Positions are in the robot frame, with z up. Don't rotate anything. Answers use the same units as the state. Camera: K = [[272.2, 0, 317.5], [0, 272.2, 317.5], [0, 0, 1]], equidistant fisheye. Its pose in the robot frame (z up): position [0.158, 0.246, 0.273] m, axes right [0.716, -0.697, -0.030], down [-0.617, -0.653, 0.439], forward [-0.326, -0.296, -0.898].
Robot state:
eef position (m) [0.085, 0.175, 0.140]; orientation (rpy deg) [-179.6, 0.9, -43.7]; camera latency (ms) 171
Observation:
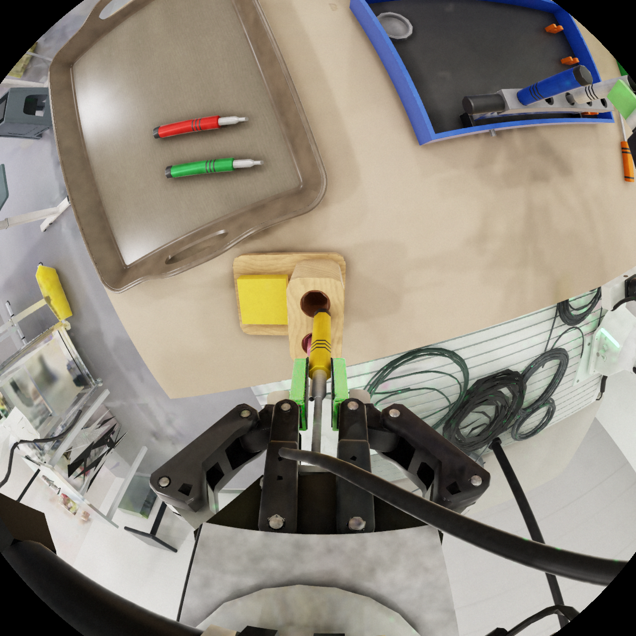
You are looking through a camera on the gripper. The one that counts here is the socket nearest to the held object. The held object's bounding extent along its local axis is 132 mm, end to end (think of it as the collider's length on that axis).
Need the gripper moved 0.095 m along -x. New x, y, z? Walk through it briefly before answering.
Now at [0.085, 0.175, 0.140]
Move by [-0.095, 0.000, 0.000]
x: 0.085 - 0.095 = -0.010
y: 0.175 + 0.000 = 0.175
z: 0.140 + 0.000 = 0.140
So: [-0.010, 0.175, 0.140]
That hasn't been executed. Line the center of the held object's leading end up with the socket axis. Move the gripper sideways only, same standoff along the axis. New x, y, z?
[0.087, 0.185, 0.140]
